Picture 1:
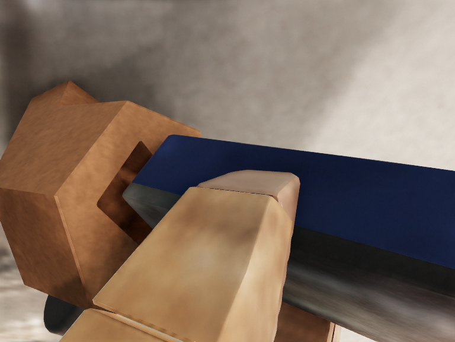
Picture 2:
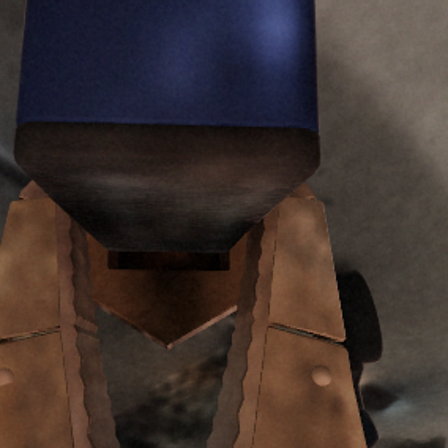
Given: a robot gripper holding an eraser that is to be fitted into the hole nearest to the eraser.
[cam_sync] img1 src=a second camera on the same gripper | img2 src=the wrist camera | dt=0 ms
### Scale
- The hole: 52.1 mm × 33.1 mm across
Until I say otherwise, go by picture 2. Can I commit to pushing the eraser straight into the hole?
No. Tilt the eraser's tail end 7.2 degrees away from the camera, pivoting on its leading end. Shift the eraser 5.3 mm toward the camera. Then slide it straight in.
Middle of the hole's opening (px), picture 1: [154, 208]
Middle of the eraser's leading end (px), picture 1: [173, 200]
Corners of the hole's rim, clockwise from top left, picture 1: [140, 139], [198, 211], [167, 271], [95, 204]
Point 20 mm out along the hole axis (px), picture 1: [189, 213]
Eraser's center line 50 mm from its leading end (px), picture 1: [271, 228]
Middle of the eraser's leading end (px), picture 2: [168, 214]
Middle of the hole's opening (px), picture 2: [169, 232]
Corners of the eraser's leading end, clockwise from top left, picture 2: [112, 177], [225, 179], [225, 253], [109, 251]
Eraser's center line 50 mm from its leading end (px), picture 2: [168, 183]
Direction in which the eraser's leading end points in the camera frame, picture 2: [-0.02, 0.17, 0.99]
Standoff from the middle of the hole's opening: 8.2 mm
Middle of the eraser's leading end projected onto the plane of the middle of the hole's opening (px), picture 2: [168, 220]
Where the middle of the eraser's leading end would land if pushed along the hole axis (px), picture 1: [159, 198]
